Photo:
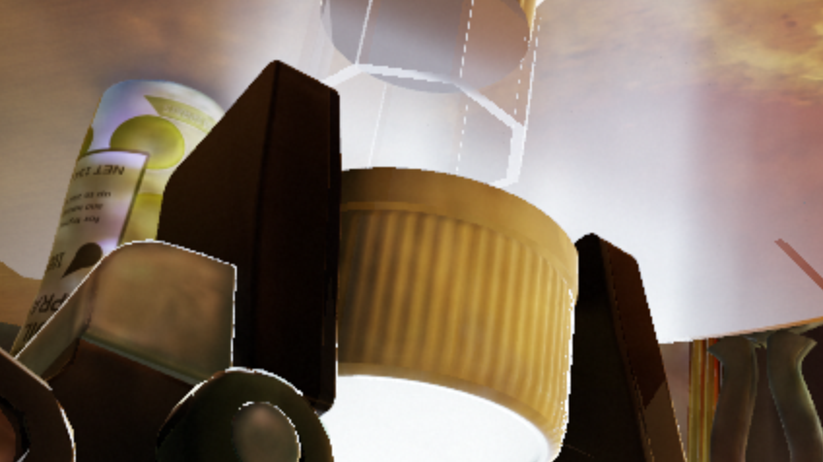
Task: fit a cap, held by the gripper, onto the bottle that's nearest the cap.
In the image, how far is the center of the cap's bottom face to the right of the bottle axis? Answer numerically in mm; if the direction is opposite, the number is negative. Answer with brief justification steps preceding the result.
Leading end at (418, 254), bottle at (406, 141)
Gap along the axis ≈ 15.4 mm
Pushed straight on, it lands at (438, 133)
Its miss has a component of 30.3 px to the right
Scale that way ≈ 8.97 px/mm
Offset = 30.3 / 8.97 = 3.4 mm
So: 3.4

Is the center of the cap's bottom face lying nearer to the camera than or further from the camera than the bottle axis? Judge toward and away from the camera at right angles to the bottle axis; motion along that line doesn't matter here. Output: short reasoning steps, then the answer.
Leading end at (418, 254), bottle at (406, 141)
Gap along the axis ≈ 15.4 mm
Pushed straight on, it lands at (438, 133)
Its miss has a component of 13.2 px nearer to the camera
Scale that way ≈ 5.0 px/mm
Offset = 13.2 / 5.0 = 2.6 mm
So: nearer

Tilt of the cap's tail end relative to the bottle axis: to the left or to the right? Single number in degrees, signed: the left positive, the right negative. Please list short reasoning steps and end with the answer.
Leading end at (418, 254)
20 mm back along its center line: (391, 437)
If it were straight, that would be at (387, 437)
The difference has a component of 3.3 px to the right
At about 10.52 px/mm, that's 3.3 / 10.52 = 0.3 mm
Its tail end leans asin(0.3 / 20) = 1° that way, so its leading end points to the left
So: -1
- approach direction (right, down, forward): [0.12, -0.85, 0.51]
